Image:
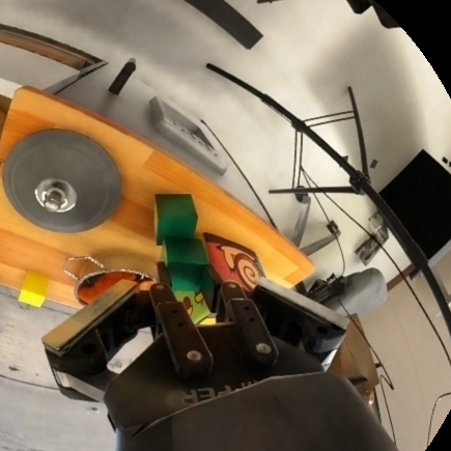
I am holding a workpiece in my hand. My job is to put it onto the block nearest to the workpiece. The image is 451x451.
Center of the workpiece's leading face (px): (179, 251)
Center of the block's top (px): (176, 232)
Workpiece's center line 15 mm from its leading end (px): (181, 264)
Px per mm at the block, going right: 1.3
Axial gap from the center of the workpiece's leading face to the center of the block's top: 3.1 mm
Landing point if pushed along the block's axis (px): (178, 248)
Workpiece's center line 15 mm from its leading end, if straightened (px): (181, 266)
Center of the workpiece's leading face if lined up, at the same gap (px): (176, 235)
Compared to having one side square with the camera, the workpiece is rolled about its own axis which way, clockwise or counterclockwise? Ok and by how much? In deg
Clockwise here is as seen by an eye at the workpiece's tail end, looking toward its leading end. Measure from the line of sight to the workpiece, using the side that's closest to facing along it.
20° clockwise
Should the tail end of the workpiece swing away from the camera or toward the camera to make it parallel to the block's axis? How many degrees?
9° away
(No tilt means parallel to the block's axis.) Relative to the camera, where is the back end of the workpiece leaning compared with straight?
Toward the camera
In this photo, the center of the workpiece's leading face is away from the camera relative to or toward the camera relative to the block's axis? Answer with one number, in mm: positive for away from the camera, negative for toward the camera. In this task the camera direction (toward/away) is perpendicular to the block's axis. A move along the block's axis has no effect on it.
+18.9
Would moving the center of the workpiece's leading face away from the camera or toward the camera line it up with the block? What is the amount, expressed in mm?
18.9 mm toward
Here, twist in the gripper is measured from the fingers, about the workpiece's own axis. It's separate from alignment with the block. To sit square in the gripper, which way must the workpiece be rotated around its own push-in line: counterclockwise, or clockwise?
It must be rotated counterclockwise, by 6 degrees.
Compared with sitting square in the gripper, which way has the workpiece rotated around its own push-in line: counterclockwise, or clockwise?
It has rotated clockwise, by 6 degrees.
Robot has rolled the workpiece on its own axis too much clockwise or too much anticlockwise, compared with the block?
clockwise
